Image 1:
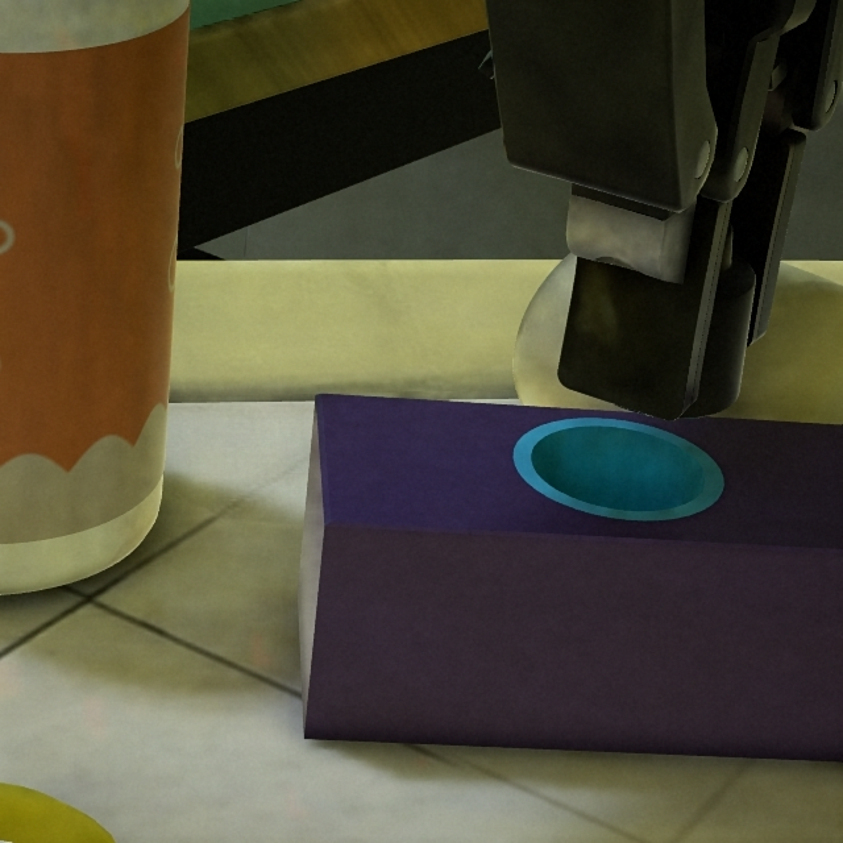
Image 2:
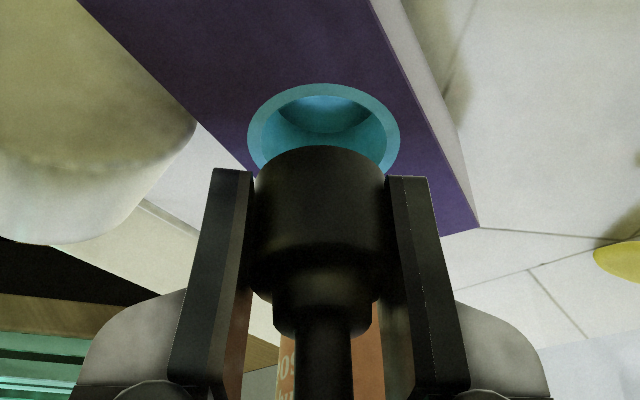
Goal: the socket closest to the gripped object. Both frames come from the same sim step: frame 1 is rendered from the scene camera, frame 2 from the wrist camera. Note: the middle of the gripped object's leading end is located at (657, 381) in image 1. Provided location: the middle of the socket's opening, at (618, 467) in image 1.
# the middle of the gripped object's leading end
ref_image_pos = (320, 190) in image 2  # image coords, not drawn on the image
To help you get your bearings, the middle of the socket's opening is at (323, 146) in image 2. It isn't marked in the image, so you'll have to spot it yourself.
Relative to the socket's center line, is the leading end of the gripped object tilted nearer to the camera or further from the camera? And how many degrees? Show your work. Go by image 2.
If it were straight, the gripped object would be seen about 50° from end-on
It's seen about 49° from end-on
Its tail end leans 50 - 49 = 1° nearer to the camera, so its leading end points further from the camera
=> further, 1 degree

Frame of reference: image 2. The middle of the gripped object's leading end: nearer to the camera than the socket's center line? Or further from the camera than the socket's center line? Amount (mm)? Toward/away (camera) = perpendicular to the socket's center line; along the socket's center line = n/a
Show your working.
Image 2: leading end at (320, 190), socket at (323, 146)
Image 1: leading end at (657, 381), socket at (618, 467)
Let g be the gap along the axis, d the offset away from image 2's camera, and s the offset to the right in image 2
s ≈ -0.2 mm
In image 2 it looks 9.0 mm out along the axis: 0.7 g + 0.72 d = 9.0
In image 1 it looks 4.1 mm across the axis (right is positive): -0.95 d - 0.31 s = 4.1
Solving: g = 17.2 mm, d = -4.3 mm
=> nearer, 4.3 mm

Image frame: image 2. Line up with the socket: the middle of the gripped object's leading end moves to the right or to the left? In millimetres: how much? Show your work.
Leading end at (320, 190), socket at (323, 146)
Gap along the axis ≈ 17.3 mm
Pushed straight in, it lands at (322, 132)
Its miss has a component of 0.9 px to the left
Scale that way ≈ 4.31 px/mm
Offset = 0.9 / 4.31 = 0.2 mm
=> right, 0.2 mm

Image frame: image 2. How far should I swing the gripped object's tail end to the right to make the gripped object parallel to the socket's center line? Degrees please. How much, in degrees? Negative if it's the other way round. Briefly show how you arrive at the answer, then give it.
Leading end at (320, 190)
30 mm back along its center line: (318, 332)
If it were straight, that would be at (314, 333)
The difference has a component of 3.4 px to the right
At about 6.21 px/mm, that's 3.4 / 6.21 = 0.5 mm
Its tail end leans asin(0.5 / 30) = 1° that way, so its leading end points to the left
=> -1
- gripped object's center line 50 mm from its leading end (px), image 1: (707, 92)
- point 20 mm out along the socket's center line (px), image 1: (635, 359)
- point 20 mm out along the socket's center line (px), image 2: (320, 214)
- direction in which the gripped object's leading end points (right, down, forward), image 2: [0.01, -0.77, 0.63]
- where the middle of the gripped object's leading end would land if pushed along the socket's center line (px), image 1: (642, 474)

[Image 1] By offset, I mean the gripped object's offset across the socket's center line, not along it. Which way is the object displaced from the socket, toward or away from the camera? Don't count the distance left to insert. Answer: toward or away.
toward

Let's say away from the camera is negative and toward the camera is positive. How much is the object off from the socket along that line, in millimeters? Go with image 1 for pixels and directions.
+1.1 mm
